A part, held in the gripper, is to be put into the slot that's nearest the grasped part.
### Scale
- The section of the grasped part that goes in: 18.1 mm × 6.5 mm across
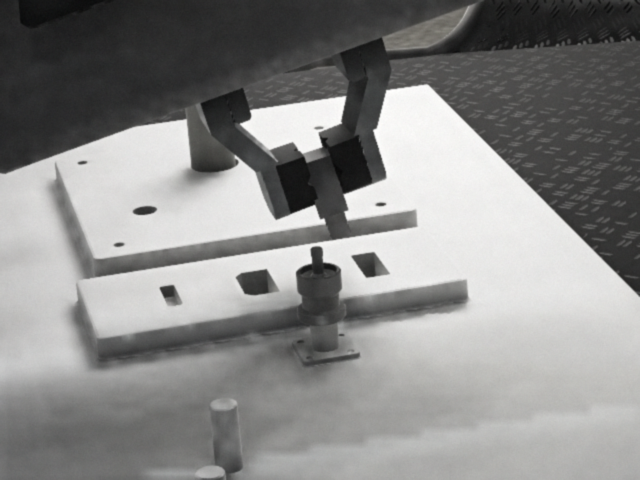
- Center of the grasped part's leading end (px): (337, 227)
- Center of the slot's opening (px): (370, 264)
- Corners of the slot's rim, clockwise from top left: (350, 255), (374, 251), (390, 273), (366, 277)
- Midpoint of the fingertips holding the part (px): (328, 198)
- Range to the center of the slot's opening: 72.4 cm
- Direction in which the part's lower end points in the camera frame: [0.29, 0.88, 0.37]
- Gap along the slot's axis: 14 mm
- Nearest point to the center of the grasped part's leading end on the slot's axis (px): (367, 223)
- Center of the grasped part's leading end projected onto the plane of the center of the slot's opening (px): (341, 268)
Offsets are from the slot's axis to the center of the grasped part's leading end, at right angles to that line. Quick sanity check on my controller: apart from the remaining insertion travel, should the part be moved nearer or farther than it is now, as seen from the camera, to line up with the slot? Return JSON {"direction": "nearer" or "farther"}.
{"direction": "farther"}
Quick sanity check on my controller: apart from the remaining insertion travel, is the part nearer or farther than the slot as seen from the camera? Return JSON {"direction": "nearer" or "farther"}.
{"direction": "nearer"}
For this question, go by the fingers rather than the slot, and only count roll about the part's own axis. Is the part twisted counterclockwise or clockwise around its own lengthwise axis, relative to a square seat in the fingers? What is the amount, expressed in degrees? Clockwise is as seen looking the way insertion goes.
Clockwise, 6°
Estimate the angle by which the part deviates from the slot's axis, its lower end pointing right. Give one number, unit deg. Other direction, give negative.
+12
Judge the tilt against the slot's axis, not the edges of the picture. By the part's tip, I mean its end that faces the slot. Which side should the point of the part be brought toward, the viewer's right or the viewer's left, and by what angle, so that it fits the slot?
The viewer's left, 12°
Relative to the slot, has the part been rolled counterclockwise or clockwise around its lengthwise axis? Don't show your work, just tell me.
Clockwise
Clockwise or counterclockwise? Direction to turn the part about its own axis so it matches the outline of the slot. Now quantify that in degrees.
Counterclockwise, 6°
